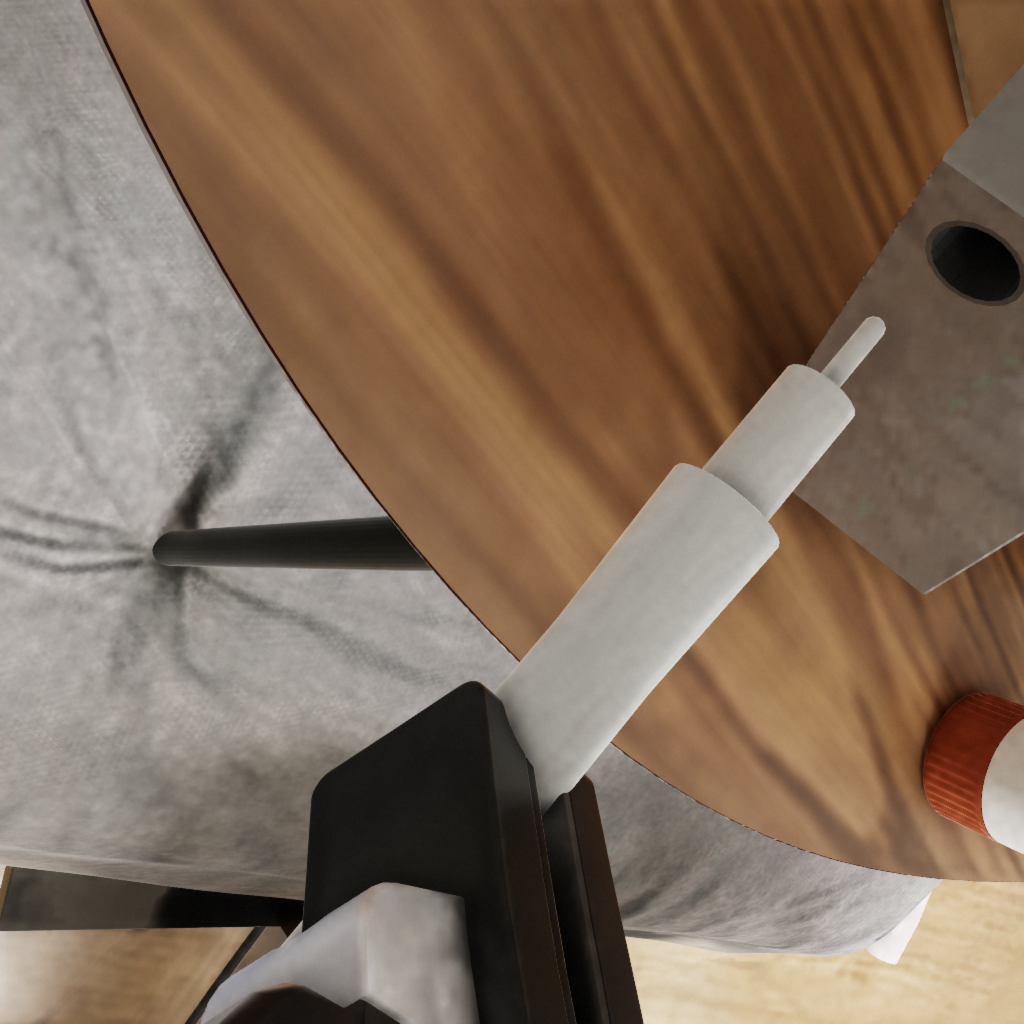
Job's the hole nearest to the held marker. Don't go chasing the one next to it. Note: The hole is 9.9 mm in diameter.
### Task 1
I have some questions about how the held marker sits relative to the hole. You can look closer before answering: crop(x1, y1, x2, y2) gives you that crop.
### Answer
crop(584, 50, 1024, 490)
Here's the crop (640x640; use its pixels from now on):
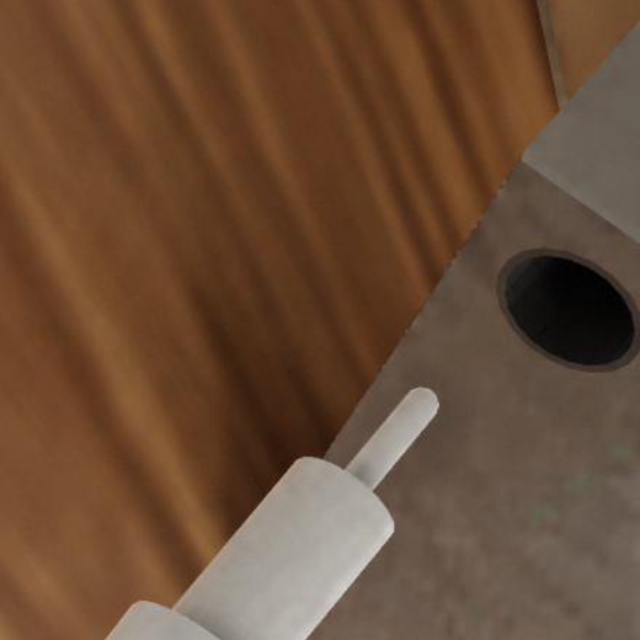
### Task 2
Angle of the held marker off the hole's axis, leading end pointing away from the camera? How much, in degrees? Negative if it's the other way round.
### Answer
-7.4
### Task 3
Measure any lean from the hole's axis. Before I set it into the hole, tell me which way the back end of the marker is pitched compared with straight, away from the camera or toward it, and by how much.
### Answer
Away from the camera by 7.4°
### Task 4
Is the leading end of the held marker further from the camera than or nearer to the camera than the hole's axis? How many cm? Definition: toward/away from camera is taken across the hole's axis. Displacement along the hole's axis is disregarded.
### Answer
0.02 cm nearer
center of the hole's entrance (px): [568, 311]
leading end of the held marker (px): [431, 392]
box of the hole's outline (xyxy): [505, 256, 633, 365]
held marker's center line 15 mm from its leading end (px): [299, 551]
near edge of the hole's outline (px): [600, 275]
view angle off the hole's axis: 51.6°
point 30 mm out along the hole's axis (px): [322, 604]
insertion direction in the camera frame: [0.65, -0.71, 0.26]
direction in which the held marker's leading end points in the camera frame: [0.65, -0.75, 0.13]
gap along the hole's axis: 1.22 cm
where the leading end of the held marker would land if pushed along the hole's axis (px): [527, 280]
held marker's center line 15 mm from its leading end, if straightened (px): [304, 540]
